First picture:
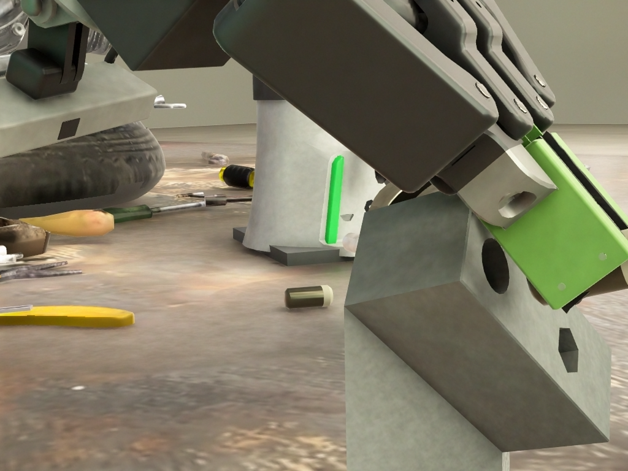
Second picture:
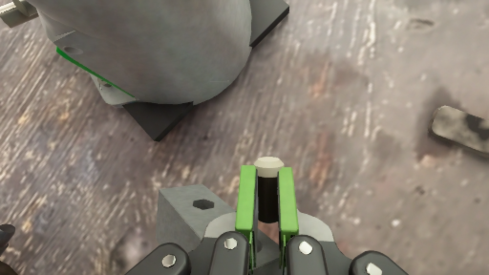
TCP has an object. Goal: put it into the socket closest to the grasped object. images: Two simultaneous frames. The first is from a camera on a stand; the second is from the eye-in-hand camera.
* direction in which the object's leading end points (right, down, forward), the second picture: [0.01, 0.99, 0.15]
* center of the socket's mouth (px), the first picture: (495, 265)
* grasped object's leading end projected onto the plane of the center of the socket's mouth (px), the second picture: (265, 242)

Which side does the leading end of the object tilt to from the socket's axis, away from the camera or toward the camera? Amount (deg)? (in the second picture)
toward, 0.6°
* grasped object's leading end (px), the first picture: (532, 280)
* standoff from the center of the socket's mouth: 0.013 m

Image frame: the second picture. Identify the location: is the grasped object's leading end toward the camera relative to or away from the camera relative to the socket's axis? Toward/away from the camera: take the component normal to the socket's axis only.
away

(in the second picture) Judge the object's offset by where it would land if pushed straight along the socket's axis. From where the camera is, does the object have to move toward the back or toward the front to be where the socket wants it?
front
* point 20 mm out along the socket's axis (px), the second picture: (252, 205)
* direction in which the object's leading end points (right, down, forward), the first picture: [-0.86, 0.23, 0.45]

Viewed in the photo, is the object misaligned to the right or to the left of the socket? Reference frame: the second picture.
Right

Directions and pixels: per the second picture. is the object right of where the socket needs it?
yes
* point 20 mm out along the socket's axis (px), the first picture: (566, 250)
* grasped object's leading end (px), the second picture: (268, 218)
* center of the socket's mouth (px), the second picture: (246, 243)
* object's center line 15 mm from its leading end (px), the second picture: (268, 189)

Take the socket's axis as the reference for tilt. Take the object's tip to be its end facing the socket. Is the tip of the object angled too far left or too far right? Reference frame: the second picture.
Too far right

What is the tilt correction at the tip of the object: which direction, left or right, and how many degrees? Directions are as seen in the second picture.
Left, 8.2°
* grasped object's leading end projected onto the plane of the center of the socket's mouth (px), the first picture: (487, 289)

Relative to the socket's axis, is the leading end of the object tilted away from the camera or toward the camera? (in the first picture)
toward

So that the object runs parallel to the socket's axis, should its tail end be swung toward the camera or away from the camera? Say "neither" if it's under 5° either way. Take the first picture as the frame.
toward
